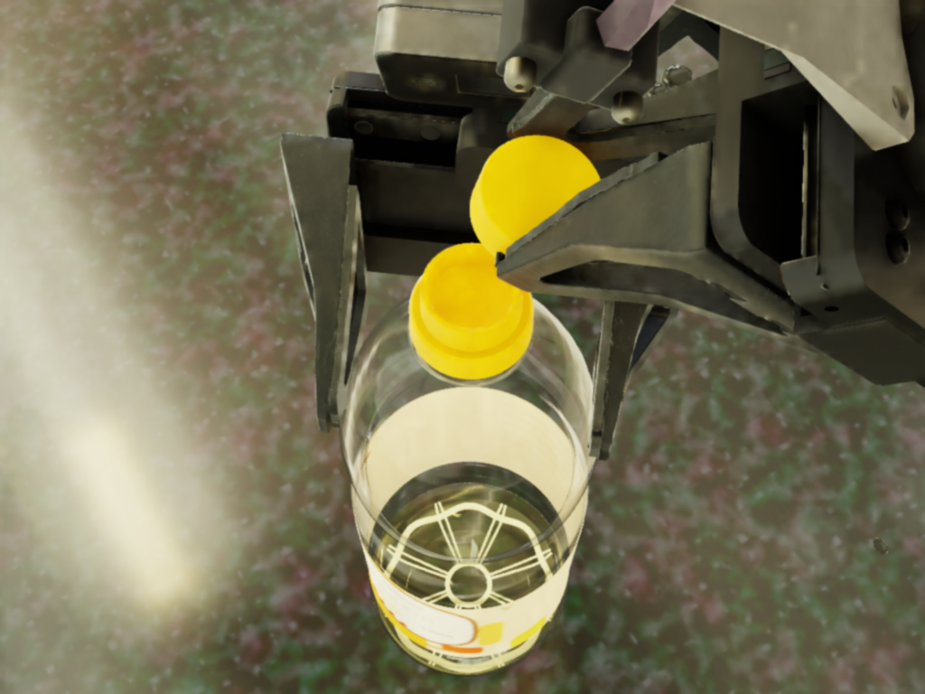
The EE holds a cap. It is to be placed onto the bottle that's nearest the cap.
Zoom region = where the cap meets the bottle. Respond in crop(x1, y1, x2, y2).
crop(360, 110, 670, 420)
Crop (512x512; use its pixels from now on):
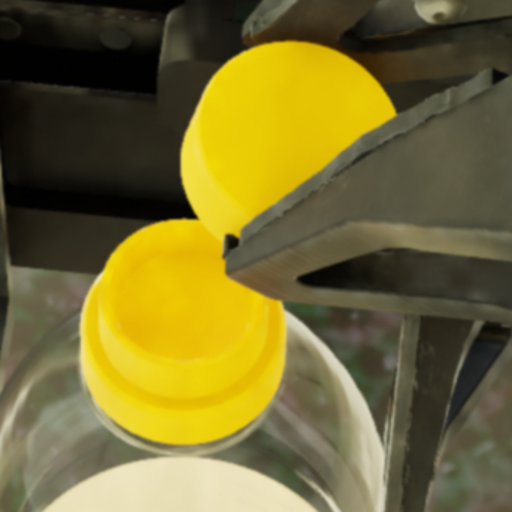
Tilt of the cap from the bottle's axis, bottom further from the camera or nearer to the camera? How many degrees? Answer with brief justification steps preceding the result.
Bottom at (282, 170)
10 mm back along its center line: (297, 140)
If it were straight, that would be at (285, 132)
The difference has a component of 7.0 px nearer to the camera
At about 6.26 px/mm, that's 7.0 / 6.26 = 1.1 mm
Its top leans asin(1.1 / 10) = 6° that way, so its bottom points further from the camera
So: further, 6°
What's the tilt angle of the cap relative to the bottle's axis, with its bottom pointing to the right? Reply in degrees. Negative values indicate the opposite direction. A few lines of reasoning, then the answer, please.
Bottom at (282, 170)
10 mm back along its center line: (297, 140)
If it were straight, that would be at (285, 132)
The difference has a component of 12.5 px to the right
At about 7.34 px/mm, that's 12.5 / 7.34 = 1.7 mm
Its top leans asin(1.7 / 10) = 10° that way, so its bottom points to the left
So: -10
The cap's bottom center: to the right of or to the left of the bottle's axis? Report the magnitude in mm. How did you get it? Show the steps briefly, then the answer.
Bottom at (282, 170), bottle at (183, 290)
Gap along the axis ≈ 21.1 mm
Pushed straight on, it lands at (276, 244)
Its miss has a component of 91.6 px to the right
Scale that way ≈ 6.75 px/mm
Offset = 91.6 / 6.75 = 13.6 mm
So: right, 13.6 mm
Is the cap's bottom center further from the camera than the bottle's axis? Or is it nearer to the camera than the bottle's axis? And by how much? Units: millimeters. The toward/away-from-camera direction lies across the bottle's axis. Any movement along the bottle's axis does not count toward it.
further, 8.4 mm
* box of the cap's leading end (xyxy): [180, 77, 383, 266]
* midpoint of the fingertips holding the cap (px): (266, 158)
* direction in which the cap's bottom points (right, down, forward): [-0.16, 0.31, 0.94]
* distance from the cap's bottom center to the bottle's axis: 16.0 mm
